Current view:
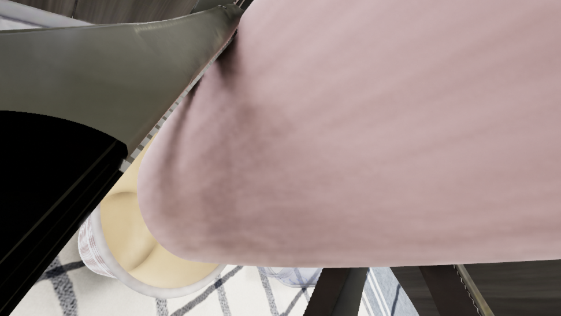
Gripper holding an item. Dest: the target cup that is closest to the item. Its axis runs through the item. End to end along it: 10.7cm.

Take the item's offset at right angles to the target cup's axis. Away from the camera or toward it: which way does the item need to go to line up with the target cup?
toward
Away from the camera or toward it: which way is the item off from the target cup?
away
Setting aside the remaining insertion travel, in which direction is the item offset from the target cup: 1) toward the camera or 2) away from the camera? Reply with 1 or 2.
2
